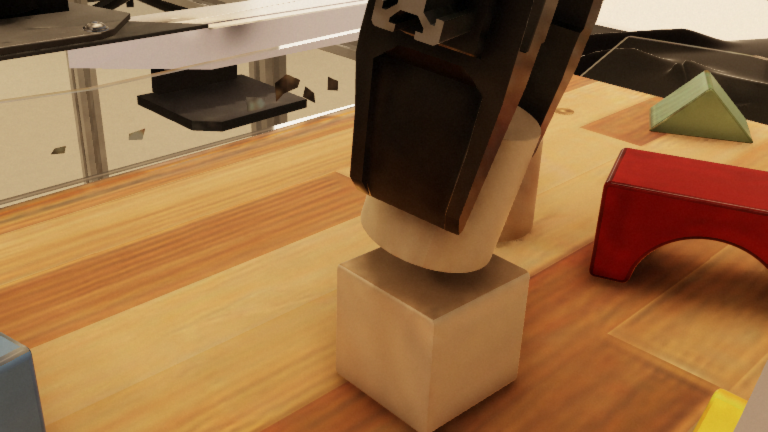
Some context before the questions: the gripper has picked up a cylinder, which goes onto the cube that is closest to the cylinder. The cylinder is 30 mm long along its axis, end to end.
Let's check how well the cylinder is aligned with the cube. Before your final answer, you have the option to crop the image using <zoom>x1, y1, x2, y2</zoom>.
<zoom>240, 50, 570, 380</zoom>
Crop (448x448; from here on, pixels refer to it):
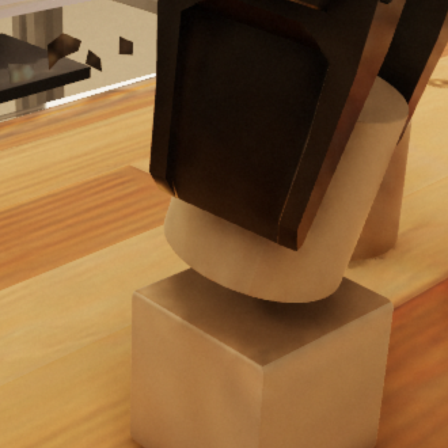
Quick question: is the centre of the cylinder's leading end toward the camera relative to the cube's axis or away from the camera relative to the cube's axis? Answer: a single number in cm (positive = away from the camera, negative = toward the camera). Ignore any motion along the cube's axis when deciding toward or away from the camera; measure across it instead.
+0.18
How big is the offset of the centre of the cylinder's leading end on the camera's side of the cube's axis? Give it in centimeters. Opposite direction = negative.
-0.18
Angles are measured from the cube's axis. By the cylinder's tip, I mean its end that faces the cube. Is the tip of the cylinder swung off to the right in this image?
No.
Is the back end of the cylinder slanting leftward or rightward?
It slants rightward.
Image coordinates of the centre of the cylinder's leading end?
[252, 250]
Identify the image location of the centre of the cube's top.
[262, 293]
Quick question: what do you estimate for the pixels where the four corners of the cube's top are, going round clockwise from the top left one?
[128, 288], [262, 234], [397, 299], [263, 368]
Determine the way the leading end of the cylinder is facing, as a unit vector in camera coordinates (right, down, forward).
[-0.28, 0.85, 0.44]
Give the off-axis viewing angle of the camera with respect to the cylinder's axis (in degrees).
64
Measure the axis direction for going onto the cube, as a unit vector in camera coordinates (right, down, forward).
[-0.03, 0.90, 0.44]
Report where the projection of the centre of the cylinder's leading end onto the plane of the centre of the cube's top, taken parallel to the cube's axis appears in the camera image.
[250, 287]
